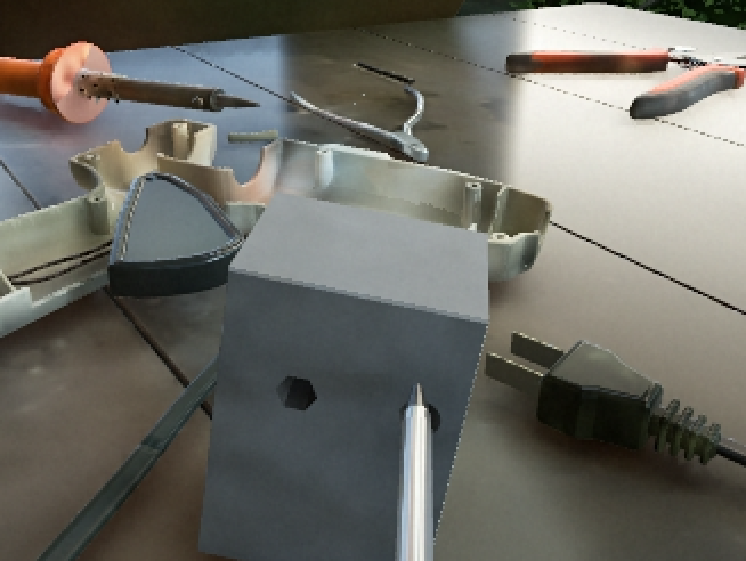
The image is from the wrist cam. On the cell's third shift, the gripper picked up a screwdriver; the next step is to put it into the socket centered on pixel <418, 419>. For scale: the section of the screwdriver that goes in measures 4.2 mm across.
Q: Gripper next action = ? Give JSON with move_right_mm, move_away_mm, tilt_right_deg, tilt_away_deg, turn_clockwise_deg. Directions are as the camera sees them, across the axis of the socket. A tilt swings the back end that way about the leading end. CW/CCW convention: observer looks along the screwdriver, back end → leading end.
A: {"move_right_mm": 0.8, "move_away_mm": 8.0, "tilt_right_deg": -4, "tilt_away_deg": -1, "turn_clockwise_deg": 0}
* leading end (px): (417, 386)
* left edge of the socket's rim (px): (396, 416)
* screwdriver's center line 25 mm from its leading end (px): (415, 512)
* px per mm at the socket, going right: 6.4
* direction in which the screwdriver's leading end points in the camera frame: [0.04, -0.36, 0.93]
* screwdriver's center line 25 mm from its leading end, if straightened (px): (402, 508)
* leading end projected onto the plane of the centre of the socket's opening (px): (418, 376)
